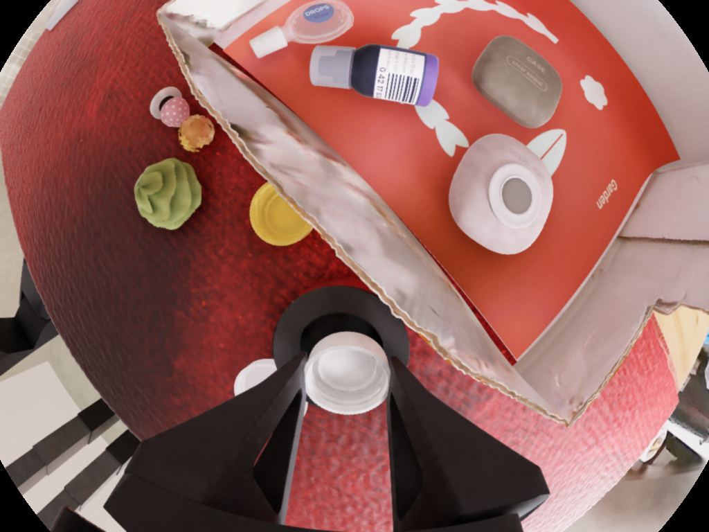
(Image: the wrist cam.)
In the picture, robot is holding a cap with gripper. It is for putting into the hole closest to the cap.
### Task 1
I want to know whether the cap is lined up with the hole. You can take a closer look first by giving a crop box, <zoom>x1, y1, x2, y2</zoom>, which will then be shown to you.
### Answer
<zoom>300, 280, 470, 450</zoom>
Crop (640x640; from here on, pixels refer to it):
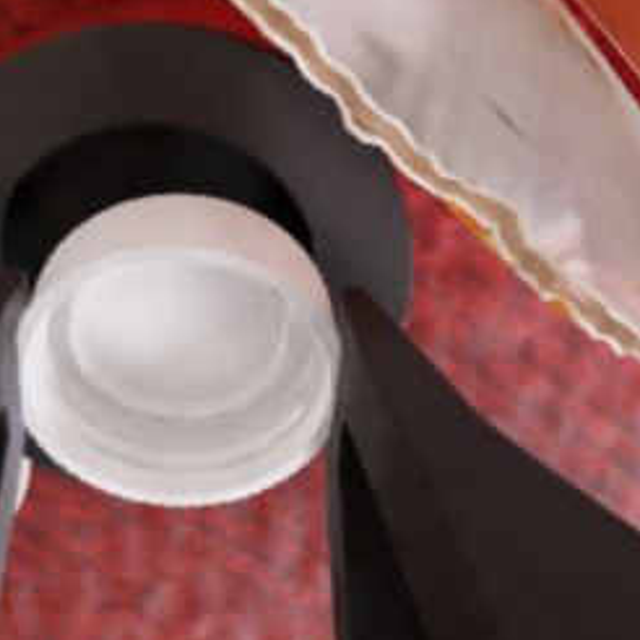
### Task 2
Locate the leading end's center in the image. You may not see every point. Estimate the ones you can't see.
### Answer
(182, 316)
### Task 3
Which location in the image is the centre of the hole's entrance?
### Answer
(151, 281)
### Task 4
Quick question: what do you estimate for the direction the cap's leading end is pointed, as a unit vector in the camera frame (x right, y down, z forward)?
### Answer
[0.02, -0.24, 0.97]
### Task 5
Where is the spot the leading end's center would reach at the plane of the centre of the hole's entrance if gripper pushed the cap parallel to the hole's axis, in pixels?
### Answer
(183, 305)
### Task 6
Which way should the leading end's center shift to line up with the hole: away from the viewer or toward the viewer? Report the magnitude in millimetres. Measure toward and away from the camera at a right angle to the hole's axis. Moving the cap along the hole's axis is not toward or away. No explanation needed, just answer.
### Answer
Toward, 2.5 mm
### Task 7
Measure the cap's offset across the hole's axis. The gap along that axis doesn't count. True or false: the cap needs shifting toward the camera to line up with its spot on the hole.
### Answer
True
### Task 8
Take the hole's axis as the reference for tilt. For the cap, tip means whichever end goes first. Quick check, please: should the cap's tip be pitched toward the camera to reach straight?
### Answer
No
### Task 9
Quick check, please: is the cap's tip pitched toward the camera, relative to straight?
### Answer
Yes
